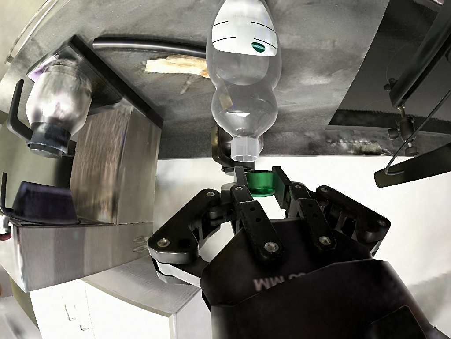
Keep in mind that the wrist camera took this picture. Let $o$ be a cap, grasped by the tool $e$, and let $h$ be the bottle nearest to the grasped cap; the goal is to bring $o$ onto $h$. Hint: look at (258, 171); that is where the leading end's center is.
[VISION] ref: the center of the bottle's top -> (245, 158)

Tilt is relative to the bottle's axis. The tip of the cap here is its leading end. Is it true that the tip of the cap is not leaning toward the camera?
No
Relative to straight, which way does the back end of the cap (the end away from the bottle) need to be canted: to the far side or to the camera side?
Camera side
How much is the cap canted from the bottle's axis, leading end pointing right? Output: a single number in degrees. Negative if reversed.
-1.3
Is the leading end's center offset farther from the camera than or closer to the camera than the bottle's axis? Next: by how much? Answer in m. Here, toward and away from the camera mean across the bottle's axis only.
Hard to tell from this view: somewhere between 0.0090 m closer and 0.0060 m farther. I'd look again from closer, or from another side.
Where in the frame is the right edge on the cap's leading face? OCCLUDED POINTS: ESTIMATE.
(275, 171)
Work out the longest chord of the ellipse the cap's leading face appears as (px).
35 px
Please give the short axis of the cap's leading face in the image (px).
2 px
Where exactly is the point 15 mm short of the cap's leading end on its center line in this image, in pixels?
(258, 188)
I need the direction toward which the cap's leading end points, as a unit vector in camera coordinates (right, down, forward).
[-0.02, -1.00, -0.05]
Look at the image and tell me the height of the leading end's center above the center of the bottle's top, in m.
0.0112 m
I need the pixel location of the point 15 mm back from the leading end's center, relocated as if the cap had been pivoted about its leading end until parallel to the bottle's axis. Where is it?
(257, 188)
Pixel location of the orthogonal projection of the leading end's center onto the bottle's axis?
(244, 171)
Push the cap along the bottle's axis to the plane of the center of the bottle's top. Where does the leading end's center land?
(258, 158)
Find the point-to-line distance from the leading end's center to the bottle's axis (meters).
0.0115 m
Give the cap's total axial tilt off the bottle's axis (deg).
14.3 deg
